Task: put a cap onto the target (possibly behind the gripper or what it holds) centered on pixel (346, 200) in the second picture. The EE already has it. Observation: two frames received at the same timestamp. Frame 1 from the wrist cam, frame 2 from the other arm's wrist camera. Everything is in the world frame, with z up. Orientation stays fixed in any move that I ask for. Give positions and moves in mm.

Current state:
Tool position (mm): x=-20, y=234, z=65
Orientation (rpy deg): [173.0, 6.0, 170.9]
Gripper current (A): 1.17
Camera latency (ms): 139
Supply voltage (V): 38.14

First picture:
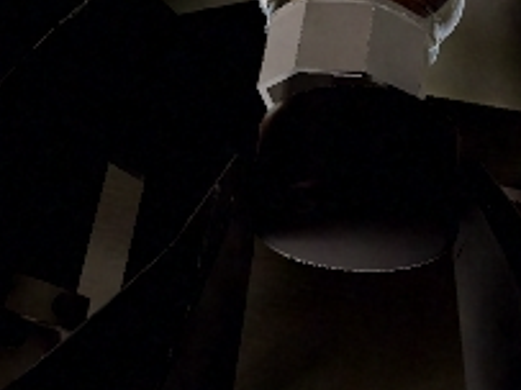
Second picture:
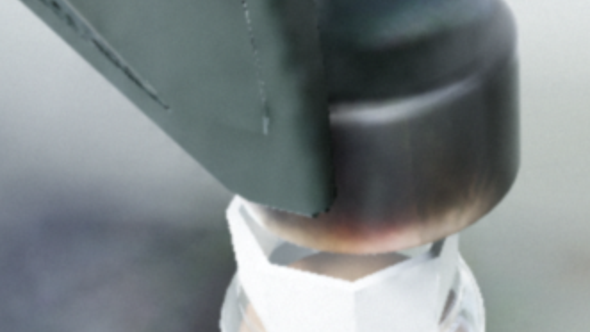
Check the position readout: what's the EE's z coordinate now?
65
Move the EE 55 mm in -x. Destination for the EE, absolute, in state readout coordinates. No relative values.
x=-75, y=234, z=65
